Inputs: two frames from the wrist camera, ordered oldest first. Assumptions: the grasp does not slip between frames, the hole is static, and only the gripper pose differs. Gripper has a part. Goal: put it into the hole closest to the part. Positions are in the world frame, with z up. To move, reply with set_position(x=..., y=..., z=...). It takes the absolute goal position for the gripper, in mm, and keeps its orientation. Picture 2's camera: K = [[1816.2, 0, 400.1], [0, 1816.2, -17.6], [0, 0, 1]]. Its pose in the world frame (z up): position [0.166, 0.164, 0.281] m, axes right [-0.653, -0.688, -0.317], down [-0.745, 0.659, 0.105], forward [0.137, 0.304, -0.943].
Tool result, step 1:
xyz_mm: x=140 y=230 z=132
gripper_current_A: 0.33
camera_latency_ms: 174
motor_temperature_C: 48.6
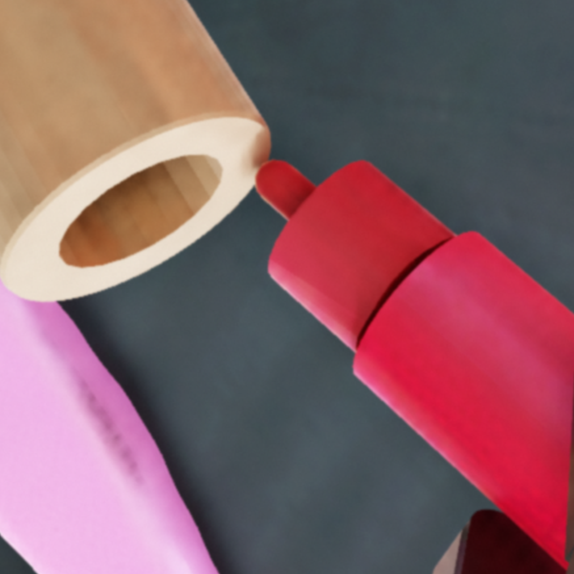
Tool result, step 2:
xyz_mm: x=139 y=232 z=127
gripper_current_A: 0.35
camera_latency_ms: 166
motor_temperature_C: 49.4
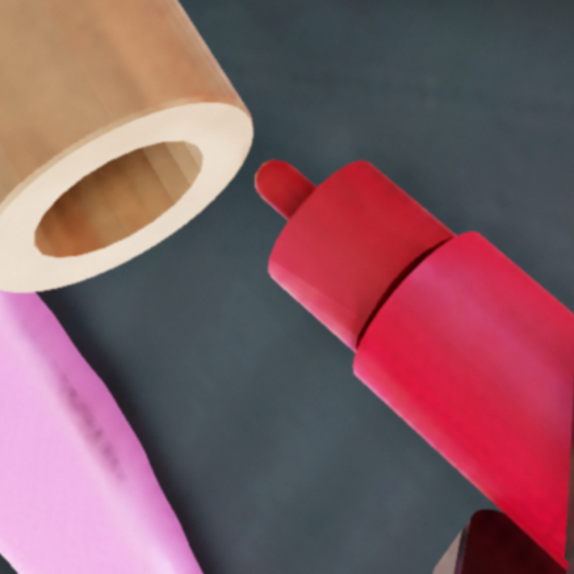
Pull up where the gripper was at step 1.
x=140 y=230 z=132
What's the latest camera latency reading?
166 ms
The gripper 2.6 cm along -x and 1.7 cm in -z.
set_position(x=113, y=232, z=110)
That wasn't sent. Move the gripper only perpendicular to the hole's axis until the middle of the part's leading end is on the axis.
set_position(x=144, y=239, z=142)
